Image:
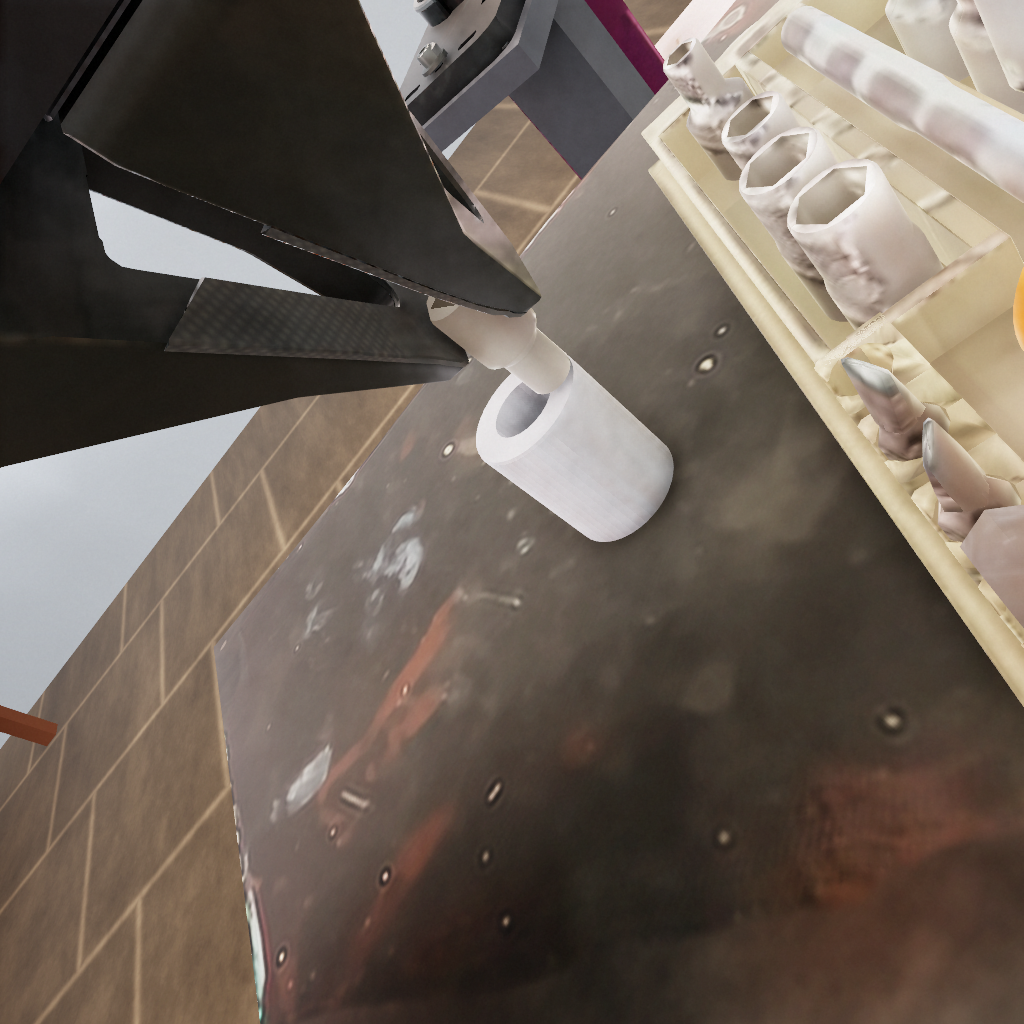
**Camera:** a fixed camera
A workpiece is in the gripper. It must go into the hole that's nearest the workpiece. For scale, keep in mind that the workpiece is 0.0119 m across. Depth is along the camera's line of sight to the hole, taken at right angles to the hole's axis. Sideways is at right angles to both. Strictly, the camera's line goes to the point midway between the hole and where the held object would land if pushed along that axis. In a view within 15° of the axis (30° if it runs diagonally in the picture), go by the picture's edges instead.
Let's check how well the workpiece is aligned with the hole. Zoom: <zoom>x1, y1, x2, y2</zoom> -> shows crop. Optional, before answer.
<zoom>410, 250, 670, 510</zoom>
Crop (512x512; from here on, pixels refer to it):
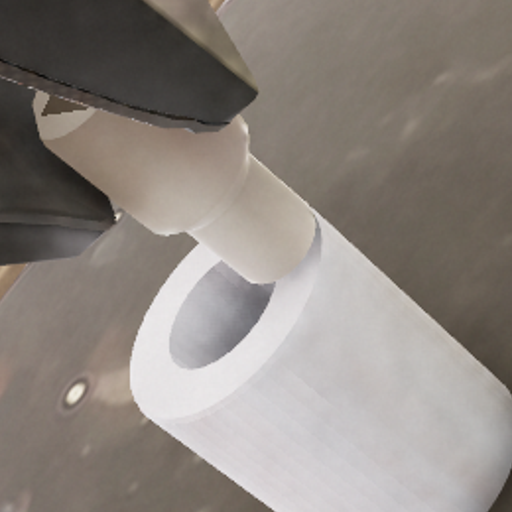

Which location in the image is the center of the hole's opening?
(221, 307)

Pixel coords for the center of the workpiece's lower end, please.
(280, 245)

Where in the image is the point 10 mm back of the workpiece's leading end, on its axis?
(205, 182)

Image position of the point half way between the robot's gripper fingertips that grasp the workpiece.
(137, 120)

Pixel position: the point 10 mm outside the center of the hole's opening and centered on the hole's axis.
(143, 243)

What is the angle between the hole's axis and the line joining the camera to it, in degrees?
60

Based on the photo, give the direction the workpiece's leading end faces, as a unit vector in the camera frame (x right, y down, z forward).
[0.66, 0.41, 0.63]

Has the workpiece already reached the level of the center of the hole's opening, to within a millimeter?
yes

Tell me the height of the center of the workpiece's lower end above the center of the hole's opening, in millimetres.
0.4

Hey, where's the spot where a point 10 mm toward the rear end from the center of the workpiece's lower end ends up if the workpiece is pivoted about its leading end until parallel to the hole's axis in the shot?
(203, 176)

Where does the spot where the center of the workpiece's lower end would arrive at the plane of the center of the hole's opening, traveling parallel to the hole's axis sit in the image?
(283, 247)

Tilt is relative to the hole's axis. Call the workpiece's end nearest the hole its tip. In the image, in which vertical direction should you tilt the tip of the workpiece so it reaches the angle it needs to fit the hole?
Down

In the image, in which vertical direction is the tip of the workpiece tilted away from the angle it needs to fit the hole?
Up

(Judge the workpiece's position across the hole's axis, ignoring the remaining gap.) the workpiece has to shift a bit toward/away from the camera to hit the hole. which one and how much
away, 1.7 mm

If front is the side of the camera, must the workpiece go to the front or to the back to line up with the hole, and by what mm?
To the back, 1.7 mm.

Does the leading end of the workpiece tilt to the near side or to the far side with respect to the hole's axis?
far side

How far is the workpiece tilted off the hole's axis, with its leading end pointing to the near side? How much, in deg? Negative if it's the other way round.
-6
